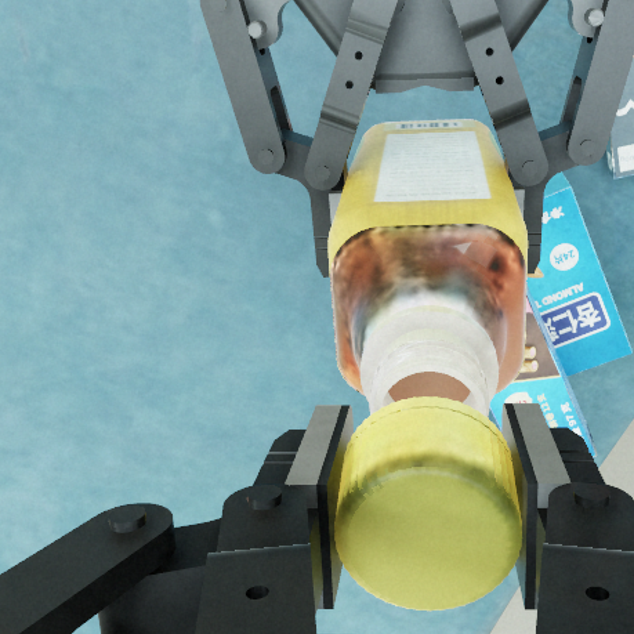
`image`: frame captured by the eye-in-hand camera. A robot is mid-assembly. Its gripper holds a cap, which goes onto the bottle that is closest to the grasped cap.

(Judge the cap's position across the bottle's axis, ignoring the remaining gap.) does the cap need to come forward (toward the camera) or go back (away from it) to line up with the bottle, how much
back, 6 mm
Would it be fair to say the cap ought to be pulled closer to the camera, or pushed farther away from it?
pushed
